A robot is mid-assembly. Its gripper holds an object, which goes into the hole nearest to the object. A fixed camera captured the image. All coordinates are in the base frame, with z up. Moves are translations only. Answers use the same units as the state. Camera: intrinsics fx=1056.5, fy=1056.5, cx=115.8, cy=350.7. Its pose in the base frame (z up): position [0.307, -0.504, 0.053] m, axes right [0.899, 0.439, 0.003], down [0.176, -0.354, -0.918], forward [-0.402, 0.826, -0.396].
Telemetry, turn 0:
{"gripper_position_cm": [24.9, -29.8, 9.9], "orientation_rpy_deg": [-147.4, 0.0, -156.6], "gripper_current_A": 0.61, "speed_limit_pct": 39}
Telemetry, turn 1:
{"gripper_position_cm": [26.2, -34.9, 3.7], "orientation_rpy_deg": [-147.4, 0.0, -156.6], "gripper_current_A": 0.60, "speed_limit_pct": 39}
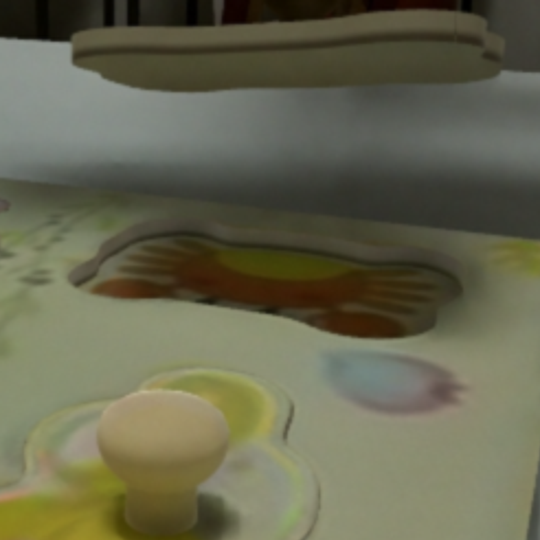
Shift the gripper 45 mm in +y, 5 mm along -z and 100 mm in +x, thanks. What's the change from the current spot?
[10.0, 4.5, -0.5]

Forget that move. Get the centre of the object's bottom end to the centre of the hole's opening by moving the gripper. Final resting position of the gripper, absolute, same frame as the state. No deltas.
[26.1, -34.9, 0.6]
